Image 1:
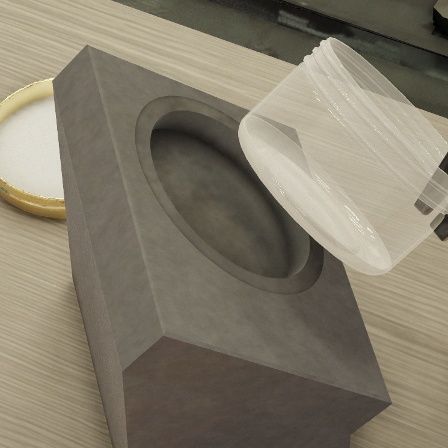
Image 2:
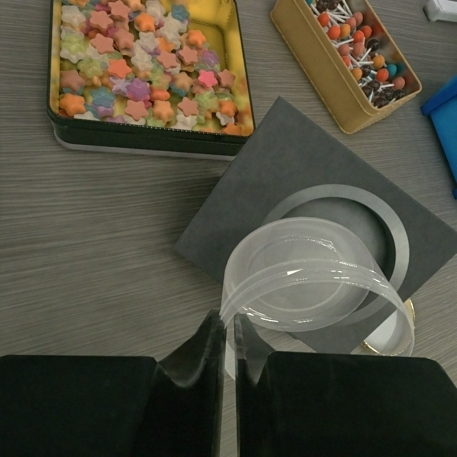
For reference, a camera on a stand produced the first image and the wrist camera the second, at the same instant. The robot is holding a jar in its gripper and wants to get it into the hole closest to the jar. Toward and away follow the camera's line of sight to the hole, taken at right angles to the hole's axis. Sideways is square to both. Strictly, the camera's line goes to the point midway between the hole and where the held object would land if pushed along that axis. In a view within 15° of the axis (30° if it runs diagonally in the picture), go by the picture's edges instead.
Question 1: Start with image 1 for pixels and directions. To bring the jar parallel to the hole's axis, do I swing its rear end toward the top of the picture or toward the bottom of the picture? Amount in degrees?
1 degree down
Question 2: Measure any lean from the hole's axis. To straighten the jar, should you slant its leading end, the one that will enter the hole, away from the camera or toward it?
away
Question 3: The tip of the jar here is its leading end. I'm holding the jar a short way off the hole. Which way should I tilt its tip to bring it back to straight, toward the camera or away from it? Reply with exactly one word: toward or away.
away
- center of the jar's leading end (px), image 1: [304, 203]
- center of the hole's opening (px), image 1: [231, 192]
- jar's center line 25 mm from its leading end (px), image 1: [351, 160]
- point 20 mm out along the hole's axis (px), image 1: [264, 162]
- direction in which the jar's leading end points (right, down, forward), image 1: [-0.68, 0.67, 0.28]
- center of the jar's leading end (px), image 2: [295, 274]
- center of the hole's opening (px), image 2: [327, 260]
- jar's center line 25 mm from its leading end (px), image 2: [302, 305]
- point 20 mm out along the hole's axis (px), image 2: [334, 272]
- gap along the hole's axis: 2.2 cm
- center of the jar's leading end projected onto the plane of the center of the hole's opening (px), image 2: [291, 260]
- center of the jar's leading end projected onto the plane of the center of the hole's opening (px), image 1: [268, 235]
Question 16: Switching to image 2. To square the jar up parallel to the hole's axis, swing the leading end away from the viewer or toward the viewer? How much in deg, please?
16 degrees away
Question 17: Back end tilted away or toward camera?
away
